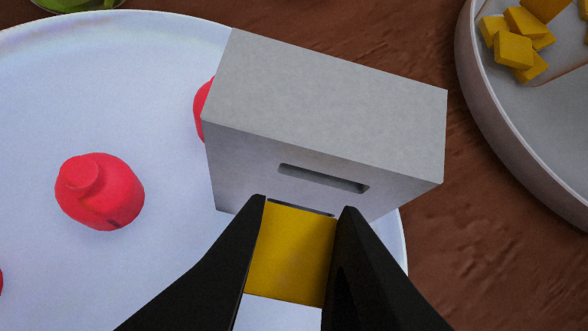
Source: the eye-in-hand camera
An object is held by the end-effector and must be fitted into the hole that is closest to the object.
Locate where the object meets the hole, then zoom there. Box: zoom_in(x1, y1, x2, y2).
zoom_in(130, 71, 390, 331)
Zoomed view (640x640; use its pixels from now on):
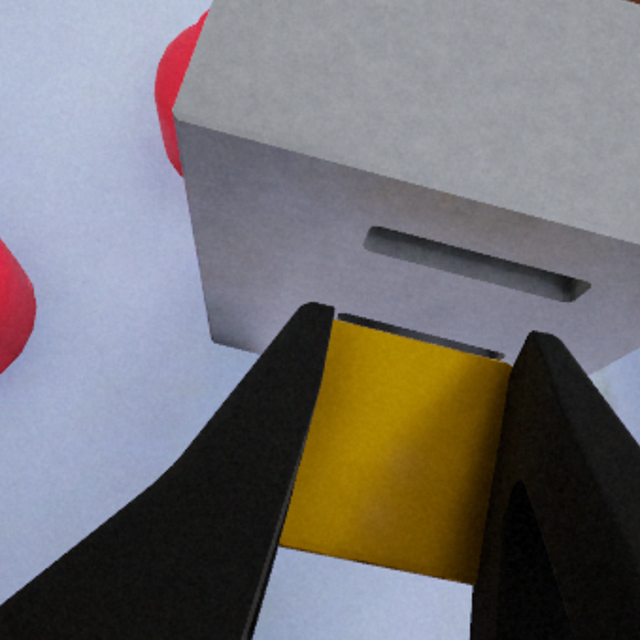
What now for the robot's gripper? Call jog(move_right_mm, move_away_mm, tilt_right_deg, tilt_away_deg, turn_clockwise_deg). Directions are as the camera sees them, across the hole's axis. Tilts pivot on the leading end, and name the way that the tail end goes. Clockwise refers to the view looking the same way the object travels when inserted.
jog(4.5, 0.1, -1, -4, -6)
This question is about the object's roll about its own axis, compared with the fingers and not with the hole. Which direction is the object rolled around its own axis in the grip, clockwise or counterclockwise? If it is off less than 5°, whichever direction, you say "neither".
clockwise
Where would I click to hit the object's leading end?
(417, 343)
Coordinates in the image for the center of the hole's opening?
(475, 265)
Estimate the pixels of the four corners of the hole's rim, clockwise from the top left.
(370, 223), (596, 283), (570, 304), (361, 249)
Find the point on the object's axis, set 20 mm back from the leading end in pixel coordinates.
(380, 535)
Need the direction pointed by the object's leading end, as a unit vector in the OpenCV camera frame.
[0.19, -0.93, 0.32]
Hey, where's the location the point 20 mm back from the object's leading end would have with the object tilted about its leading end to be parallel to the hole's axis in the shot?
(377, 534)
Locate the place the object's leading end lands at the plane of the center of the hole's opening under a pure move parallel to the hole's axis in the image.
(436, 257)
